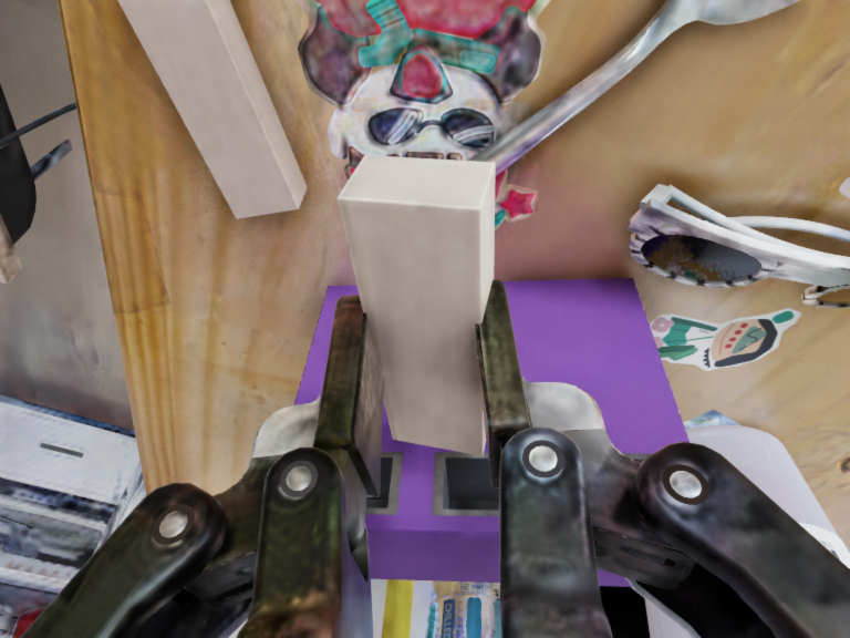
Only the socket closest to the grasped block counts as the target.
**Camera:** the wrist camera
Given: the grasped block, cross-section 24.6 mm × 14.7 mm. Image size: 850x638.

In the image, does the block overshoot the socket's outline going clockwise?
Yes.

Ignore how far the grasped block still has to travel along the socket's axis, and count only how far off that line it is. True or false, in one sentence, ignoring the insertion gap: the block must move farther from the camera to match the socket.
False, it must not move farther from the camera.

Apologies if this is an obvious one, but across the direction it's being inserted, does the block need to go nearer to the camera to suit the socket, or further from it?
nearer

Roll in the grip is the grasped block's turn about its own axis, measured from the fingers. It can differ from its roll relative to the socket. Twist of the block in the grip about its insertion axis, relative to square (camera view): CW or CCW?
CW

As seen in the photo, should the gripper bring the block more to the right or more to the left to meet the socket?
It should bring it more to the right.
